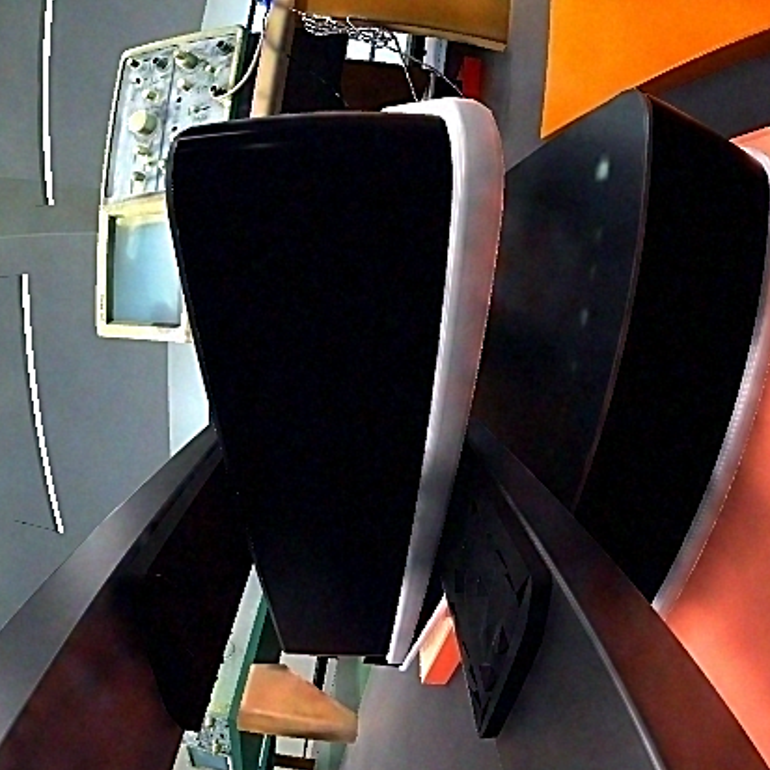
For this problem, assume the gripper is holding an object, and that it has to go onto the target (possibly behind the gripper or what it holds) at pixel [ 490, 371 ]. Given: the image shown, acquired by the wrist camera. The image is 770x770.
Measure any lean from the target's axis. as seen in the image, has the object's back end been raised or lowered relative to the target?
it's been lowered.
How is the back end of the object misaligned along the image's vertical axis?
Tilted down
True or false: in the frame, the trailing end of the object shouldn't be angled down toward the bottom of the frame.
True
